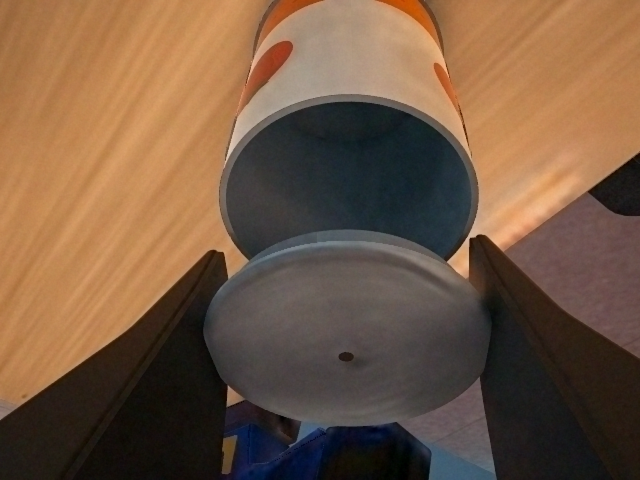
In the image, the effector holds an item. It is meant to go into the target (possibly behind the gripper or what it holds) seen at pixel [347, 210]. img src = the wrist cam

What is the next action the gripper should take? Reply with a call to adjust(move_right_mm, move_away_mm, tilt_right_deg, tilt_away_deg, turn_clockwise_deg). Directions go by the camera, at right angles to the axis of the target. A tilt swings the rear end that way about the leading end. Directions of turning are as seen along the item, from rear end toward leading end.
adjust(0.1, -12.4, 0, 0, 0)
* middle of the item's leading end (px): [346, 319]
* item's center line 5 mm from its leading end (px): [346, 343]
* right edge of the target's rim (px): [471, 210]
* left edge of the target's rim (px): [226, 210]
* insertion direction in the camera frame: [0.04, -0.67, 0.74]
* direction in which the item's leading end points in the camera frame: [0.04, -0.68, 0.73]
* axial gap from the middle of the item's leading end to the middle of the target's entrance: 13.8 mm
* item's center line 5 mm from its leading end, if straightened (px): [346, 343]
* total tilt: 0.3°
